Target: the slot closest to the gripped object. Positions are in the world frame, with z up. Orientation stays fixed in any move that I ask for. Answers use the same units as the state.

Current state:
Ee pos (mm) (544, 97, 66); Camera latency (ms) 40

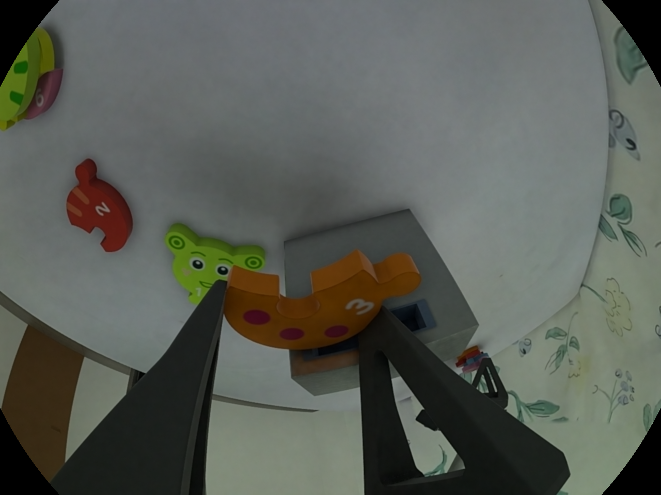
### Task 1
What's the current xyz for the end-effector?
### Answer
(544, 97, 66)
